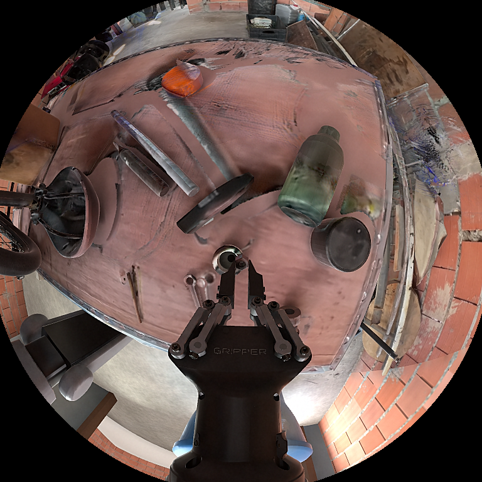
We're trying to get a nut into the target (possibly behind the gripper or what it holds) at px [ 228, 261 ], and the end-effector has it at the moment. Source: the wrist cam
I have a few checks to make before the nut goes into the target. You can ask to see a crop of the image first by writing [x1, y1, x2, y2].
[190, 210, 290, 310]
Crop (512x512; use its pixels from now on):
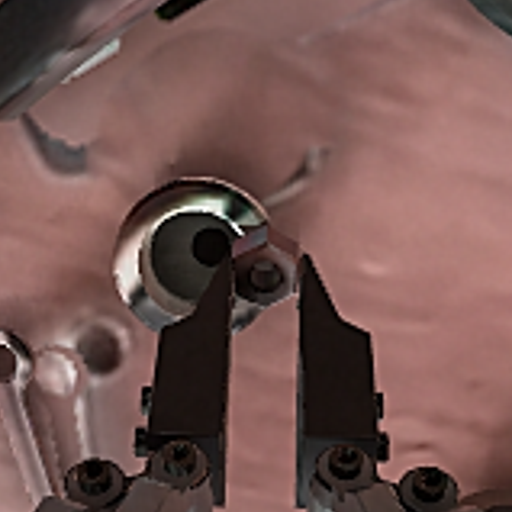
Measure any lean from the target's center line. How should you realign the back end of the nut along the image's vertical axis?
Tilt it up
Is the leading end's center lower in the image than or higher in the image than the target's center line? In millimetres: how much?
2.5 mm higher
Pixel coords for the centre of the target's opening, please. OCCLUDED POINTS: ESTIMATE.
[195, 263]
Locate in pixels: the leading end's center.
[265, 257]
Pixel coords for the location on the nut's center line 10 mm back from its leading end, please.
[265, 277]
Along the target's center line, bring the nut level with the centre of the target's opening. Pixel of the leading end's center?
[266, 253]
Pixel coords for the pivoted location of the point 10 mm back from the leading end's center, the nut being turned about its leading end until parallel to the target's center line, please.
[264, 264]
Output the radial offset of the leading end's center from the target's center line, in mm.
16.2
